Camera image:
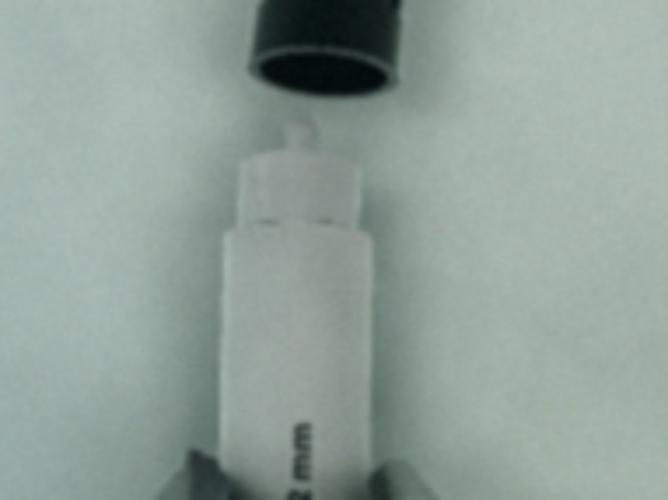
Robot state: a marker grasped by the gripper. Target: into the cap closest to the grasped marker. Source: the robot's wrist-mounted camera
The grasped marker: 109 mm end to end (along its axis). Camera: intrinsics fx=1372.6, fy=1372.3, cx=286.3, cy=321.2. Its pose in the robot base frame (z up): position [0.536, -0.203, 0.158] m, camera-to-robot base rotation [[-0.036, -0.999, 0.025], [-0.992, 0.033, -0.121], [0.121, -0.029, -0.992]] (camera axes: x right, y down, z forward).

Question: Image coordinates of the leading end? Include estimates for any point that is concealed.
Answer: (303, 119)

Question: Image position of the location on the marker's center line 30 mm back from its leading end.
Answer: (298, 397)

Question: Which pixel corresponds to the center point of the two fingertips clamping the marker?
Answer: (293, 449)

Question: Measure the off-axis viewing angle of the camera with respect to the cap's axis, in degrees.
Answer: 71°

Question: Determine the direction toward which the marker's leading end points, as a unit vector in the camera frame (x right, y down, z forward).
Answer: [0.02, -0.99, 0.16]

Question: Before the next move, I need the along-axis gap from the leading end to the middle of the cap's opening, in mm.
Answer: 5.2 mm

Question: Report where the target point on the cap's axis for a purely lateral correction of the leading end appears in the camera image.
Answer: (319, 120)

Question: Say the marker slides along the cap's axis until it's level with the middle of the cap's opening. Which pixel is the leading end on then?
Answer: (307, 73)

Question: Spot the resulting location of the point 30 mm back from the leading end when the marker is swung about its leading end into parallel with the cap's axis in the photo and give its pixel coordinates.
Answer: (277, 396)

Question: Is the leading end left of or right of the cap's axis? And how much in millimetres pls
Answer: Left, 1.8 mm

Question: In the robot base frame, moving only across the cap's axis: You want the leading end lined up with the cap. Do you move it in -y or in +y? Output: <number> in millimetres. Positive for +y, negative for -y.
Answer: -1.7

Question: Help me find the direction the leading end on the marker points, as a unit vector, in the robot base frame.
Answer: [0.99, -0.07, -0.12]

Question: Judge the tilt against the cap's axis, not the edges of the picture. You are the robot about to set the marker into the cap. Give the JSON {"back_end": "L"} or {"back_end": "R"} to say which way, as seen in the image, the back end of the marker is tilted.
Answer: {"back_end": "R"}

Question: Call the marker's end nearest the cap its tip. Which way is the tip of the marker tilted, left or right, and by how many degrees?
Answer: Left, 4 degrees

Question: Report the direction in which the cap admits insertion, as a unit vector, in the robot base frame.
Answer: [0.98, -0.14, -0.11]

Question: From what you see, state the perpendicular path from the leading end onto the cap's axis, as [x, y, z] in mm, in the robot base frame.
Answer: [-0.2, -1.7, 0.3]
